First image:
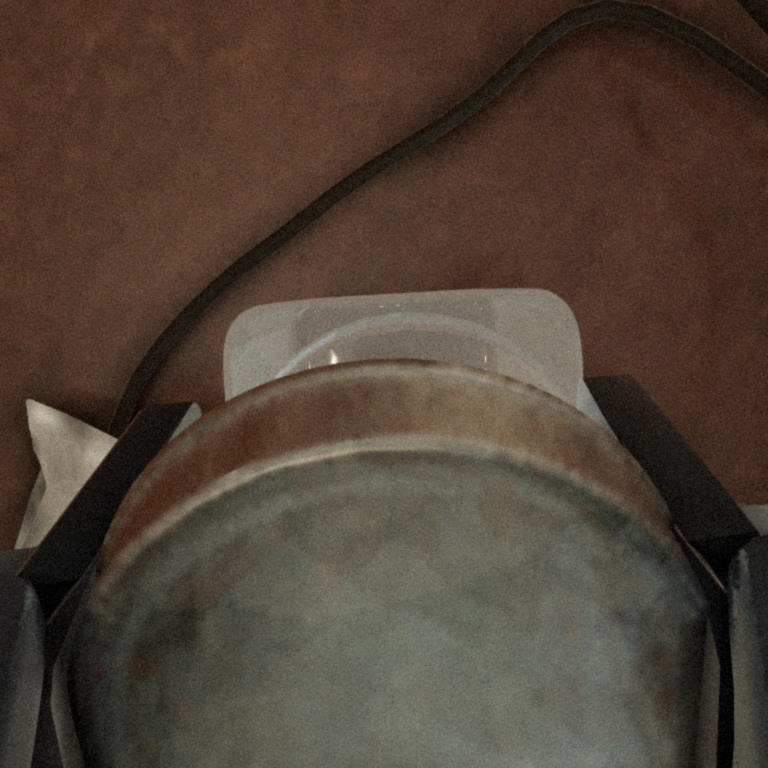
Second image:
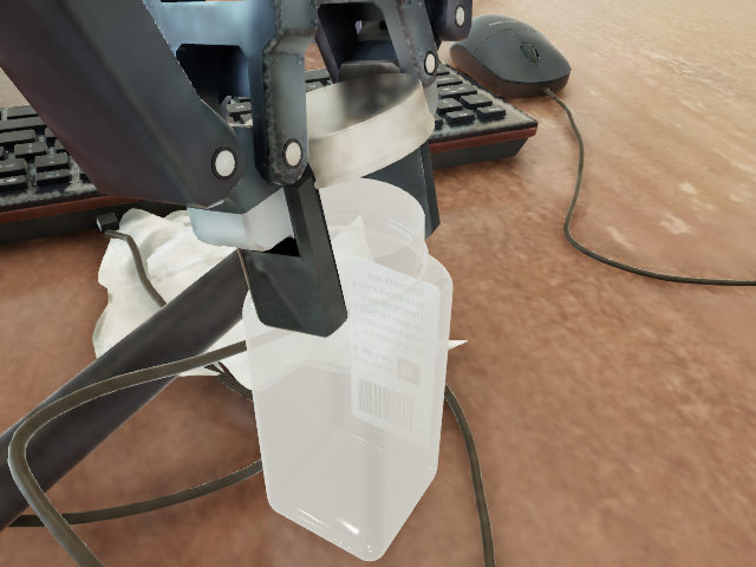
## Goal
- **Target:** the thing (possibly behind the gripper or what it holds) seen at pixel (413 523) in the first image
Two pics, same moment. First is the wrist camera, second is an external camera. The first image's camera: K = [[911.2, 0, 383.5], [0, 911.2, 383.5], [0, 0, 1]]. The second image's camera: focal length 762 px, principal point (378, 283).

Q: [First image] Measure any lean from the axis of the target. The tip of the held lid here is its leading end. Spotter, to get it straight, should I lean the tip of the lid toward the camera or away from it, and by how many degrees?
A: Away from the camera, 20°

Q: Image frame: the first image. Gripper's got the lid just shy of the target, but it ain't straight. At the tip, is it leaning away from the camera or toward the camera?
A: Toward

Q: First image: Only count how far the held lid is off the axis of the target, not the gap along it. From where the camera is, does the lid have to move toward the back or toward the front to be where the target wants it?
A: front

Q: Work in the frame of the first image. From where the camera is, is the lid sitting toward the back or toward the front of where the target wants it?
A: back

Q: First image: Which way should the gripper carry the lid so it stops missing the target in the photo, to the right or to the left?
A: It should carry it to the right.

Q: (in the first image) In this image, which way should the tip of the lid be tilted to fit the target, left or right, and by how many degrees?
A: Right, 2 degrees
